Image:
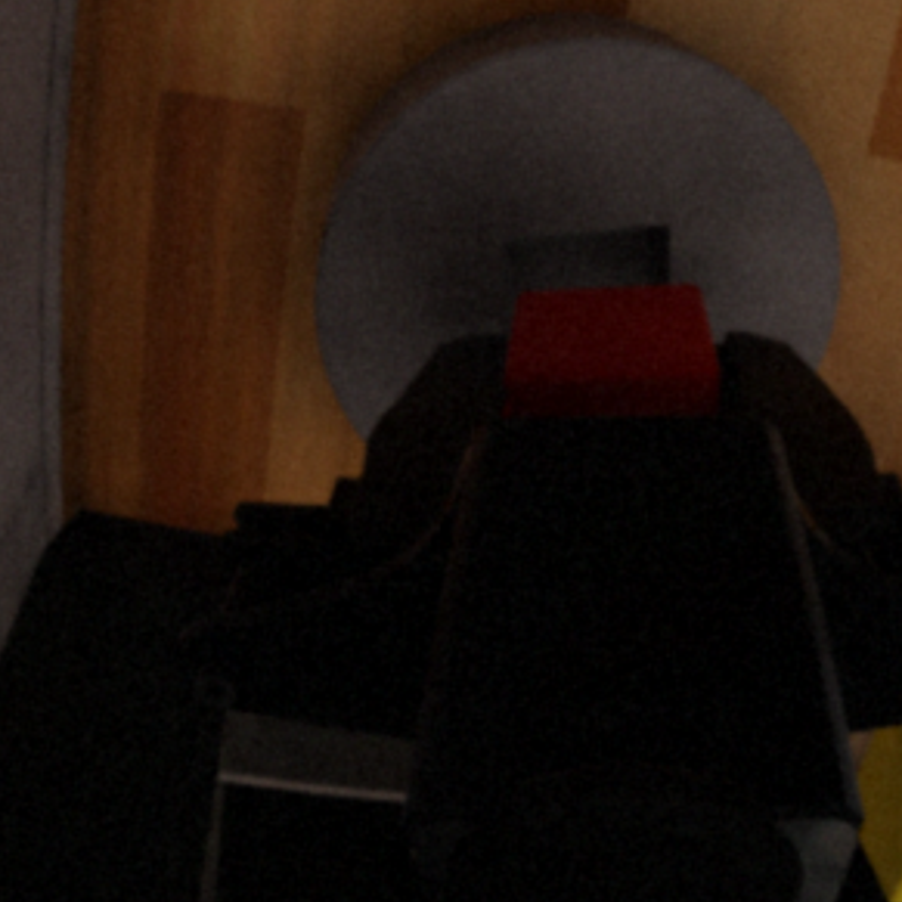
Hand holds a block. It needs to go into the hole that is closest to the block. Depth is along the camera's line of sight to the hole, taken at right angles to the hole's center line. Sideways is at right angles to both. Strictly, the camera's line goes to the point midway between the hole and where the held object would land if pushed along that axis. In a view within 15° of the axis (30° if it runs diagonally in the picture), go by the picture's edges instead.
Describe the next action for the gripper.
Swing the block's back end 11° right, pivoting on its leading end. Then slide it straight in.
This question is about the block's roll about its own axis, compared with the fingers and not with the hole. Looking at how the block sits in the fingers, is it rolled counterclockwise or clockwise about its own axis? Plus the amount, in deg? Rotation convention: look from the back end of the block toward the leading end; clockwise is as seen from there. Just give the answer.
3° counterclockwise
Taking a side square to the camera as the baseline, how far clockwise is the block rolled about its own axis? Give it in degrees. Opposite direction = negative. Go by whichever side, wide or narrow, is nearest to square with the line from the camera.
-2
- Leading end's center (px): x=612, y=363
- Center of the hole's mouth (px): x=588, y=308
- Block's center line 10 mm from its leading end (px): x=612, y=395
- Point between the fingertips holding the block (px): x=613, y=392
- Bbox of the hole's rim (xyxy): [500, 224, 669, 389]
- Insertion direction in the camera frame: [-0.09, -0.35, 0.93]
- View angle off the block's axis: 30°
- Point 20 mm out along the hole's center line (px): x=609, y=356
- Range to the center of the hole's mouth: 19.8 cm
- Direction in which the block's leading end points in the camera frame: [0.09, -0.40, 0.91]
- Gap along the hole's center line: 22 mm
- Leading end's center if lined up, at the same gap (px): x=611, y=361
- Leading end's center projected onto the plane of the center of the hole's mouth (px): x=589, y=310
